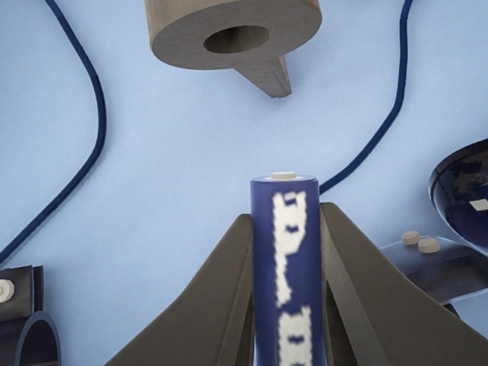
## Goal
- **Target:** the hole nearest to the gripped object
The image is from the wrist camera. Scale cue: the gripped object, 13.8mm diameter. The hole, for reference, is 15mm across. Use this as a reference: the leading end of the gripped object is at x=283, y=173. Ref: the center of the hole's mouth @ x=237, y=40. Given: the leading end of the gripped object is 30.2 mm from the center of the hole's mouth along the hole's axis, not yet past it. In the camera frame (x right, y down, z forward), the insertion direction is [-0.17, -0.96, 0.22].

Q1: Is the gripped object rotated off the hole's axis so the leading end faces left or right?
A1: Right
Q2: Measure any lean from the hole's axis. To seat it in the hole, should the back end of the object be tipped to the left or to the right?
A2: right
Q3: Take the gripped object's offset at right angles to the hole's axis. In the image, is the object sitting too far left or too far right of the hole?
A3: Right
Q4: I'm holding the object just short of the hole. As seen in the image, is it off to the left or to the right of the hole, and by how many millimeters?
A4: To the right, 4.4 mm
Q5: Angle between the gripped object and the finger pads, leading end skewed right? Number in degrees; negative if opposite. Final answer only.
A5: -1.5
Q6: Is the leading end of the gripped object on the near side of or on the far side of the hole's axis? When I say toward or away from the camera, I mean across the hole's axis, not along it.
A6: Near side
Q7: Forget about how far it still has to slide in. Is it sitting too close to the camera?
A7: Yes
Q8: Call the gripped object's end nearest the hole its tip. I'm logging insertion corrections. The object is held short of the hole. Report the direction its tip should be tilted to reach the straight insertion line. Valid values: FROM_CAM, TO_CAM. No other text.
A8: FROM_CAM
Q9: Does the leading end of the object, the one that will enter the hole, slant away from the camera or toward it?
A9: toward
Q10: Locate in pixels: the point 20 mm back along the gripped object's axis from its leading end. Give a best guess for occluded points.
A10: x=287, y=273
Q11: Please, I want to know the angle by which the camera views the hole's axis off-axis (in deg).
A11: 68.2°
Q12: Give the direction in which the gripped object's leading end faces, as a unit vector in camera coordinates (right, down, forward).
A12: [-0.04, -1.00, 0.05]
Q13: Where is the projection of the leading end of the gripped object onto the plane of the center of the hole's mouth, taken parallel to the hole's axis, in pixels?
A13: x=256, y=34
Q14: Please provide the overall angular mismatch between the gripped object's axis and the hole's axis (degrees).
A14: 12.6°
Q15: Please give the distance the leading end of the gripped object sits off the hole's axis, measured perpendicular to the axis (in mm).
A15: 4.5 mm
